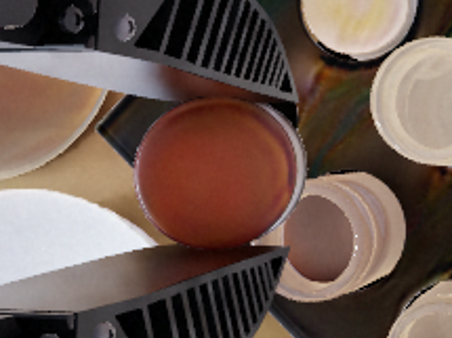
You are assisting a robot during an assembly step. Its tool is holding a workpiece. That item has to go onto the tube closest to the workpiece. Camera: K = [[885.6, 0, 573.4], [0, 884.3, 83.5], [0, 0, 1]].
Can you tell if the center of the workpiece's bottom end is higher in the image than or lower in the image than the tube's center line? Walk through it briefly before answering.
Leading end at [229, 169], tube at [305, 242]
Gap along the axis ≈ 14.9 mm
Pushed straight on, it lands at [259, 168]
Its miss has a component of 80.9 px up in the image
Scale that way ≈ 4.5 px/mm
Offset = 80.9 / 4.5 = 18.0 mm
Answer: Higher
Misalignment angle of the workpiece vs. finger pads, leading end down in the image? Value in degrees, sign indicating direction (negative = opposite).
-1
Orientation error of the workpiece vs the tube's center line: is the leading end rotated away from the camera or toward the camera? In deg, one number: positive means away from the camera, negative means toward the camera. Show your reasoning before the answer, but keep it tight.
Leading end at [229, 169]
10 mm back along its center line: [220, 171]
If it were straight, that would be at [206, 171]
The difference has a component of 13.1 px toward the camera
At about 4.98 px/mm, that's 13.1 / 4.98 = 2.6 mm
Its rear end leans asin(2.6 / 10) = 15° that way, so its leading end points away from the camera
Answer: 15
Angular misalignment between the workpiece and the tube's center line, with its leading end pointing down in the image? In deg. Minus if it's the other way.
-3
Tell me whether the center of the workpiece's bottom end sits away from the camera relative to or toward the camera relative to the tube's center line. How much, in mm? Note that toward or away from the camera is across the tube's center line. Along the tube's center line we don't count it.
Away, 8.0 mm
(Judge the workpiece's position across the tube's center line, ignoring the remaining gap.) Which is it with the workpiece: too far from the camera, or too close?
Too far from the camera, 8.0 mm.
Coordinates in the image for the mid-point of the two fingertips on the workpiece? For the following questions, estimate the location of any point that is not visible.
[232, 172]
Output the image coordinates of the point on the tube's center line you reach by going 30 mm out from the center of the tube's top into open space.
[246, 259]
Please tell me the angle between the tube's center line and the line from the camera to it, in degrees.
21 deg
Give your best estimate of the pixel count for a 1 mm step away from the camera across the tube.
4.4
